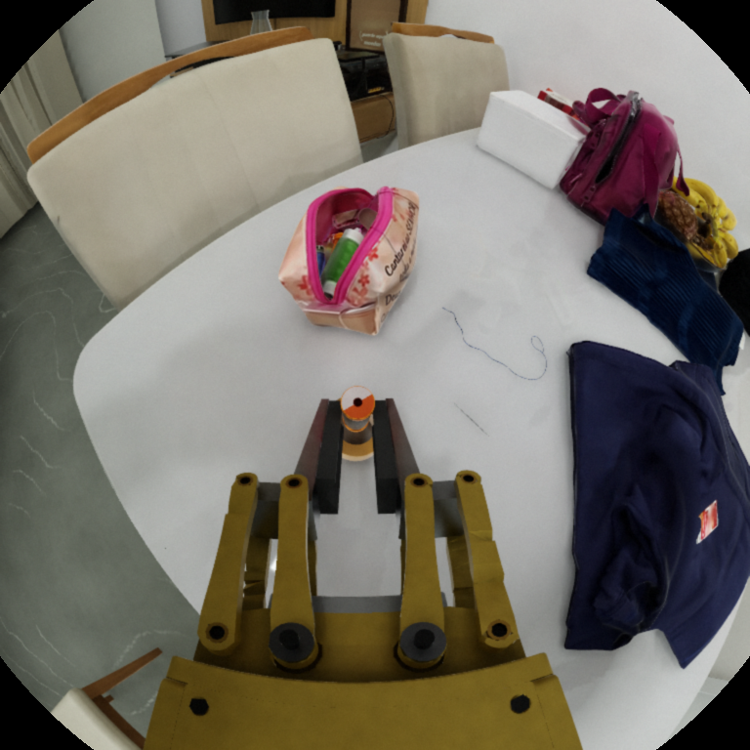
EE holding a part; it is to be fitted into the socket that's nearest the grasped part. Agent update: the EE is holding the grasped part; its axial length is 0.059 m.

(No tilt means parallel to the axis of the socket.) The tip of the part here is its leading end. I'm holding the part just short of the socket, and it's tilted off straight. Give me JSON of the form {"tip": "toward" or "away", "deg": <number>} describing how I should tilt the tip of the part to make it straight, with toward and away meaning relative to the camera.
{"tip": "toward", "deg": 7}

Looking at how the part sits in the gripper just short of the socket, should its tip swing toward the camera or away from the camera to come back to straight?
Its tip should swing 7° toward the camera.

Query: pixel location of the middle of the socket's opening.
(355, 424)

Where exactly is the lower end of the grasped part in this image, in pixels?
(356, 419)

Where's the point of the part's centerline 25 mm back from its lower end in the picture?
(356, 413)

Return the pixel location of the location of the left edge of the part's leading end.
(343, 417)

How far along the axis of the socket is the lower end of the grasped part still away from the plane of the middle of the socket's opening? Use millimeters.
Unclear from nearly end-on: roughly 0 to 16 mm. A side view would help.

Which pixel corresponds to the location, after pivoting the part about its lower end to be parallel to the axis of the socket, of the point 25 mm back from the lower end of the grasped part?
(357, 408)

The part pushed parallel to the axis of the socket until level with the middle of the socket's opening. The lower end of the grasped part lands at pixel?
(355, 420)
